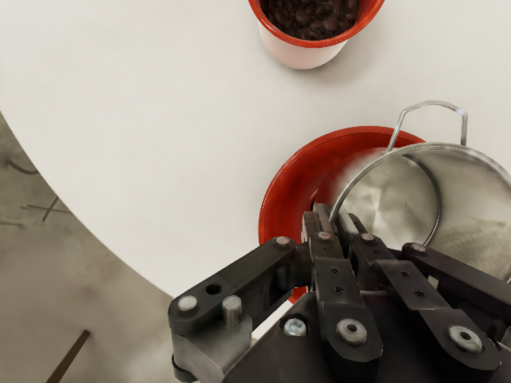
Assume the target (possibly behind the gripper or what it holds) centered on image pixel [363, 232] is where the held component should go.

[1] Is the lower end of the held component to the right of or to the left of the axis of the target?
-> right
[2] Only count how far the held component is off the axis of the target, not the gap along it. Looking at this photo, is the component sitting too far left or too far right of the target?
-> It's sitting too far right.
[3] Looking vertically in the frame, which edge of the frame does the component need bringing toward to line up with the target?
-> The bottom edge
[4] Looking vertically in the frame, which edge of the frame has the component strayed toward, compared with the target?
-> The top edge
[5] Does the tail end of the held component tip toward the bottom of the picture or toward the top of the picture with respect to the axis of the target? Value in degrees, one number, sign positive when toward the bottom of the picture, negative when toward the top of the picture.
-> 1
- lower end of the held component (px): (376, 211)
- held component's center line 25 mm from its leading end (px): (390, 220)
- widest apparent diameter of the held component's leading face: 129 px
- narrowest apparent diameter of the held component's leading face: 120 px
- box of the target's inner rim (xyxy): [264, 132, 467, 323]
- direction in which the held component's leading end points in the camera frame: [0.05, -0.16, 0.99]
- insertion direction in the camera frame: [0.07, -0.15, 0.99]
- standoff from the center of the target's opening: 14.4 mm
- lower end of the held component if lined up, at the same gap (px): (369, 238)
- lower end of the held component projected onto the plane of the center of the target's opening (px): (369, 207)
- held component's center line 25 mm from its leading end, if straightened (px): (389, 219)
